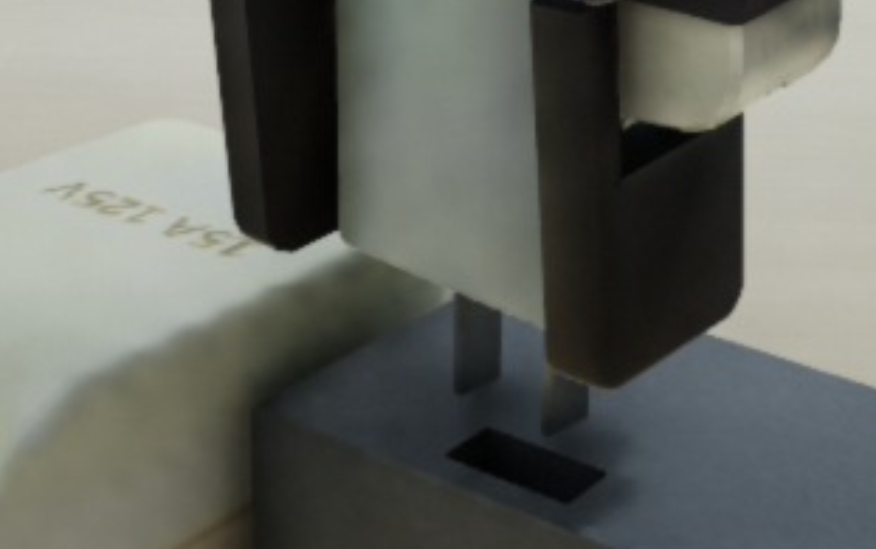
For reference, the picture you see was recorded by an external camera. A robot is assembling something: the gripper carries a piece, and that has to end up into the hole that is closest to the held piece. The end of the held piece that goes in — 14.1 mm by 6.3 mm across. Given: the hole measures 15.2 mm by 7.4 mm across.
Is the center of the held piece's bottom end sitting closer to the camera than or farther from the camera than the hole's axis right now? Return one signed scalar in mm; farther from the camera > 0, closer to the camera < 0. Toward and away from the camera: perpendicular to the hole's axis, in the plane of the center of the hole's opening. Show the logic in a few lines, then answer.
Leading end at x=520, y=406, hole at x=525, y=464
Gap along the axis ≈ 1.0 mm
Pushed straight in, it lands at x=519, y=414
Its miss has a component of 49.8 px farther from the camera
Scale that way ≈ 4.93 px/mm
Offset = 49.8 / 4.93 = 10.1 mm
=> 10.1
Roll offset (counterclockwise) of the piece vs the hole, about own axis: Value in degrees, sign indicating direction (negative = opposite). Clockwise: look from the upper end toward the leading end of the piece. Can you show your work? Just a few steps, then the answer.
Across its leading end, its midline runs from x=472, y=384 to x=569, y=429
Matched to the hole, that would run from x=466, y=387 to x=575, y=425
So it's rolled about 8° clockwise
=> -8
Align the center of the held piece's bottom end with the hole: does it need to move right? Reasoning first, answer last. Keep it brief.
Leading end at x=520, y=406, hole at x=525, y=464
Gap along the axis ≈ 1.0 mm
Pushed straight in, it lands at x=519, y=414
Its miss has a component of 7.7 px left
Scale that way ≈ 9.93 px/mm
Offset = 7.7 / 9.93 = 0.8 mm
=> Yes
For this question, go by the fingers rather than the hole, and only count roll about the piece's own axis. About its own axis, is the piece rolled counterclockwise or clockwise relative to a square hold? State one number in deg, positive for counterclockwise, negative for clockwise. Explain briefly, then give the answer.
Across its leading end, its midline runs from x=472, y=384 to x=569, y=429
Square in the fingers, that would run from x=470, y=384 to x=571, y=428
So it's rolled about 2° clockwise
=> -2
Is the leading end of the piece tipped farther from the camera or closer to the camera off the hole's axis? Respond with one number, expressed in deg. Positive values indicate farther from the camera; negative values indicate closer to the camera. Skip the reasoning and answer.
0
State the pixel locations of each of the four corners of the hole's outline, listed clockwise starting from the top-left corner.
x=442, y=455, x=487, y=426, x=610, y=473, x=567, y=504
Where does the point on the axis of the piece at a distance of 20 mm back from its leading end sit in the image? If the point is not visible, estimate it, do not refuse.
x=524, y=226
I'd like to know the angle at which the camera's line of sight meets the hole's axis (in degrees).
60
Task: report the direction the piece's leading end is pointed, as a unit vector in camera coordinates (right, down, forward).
[-0.04, 0.96, 0.29]
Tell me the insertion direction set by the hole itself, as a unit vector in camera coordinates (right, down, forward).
[-0.05, 0.95, 0.30]
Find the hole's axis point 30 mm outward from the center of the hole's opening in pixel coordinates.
x=535, y=180
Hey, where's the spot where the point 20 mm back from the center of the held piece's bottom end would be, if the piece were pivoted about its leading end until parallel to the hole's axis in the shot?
x=526, y=227
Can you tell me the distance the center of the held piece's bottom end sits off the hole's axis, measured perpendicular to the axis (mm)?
10.1
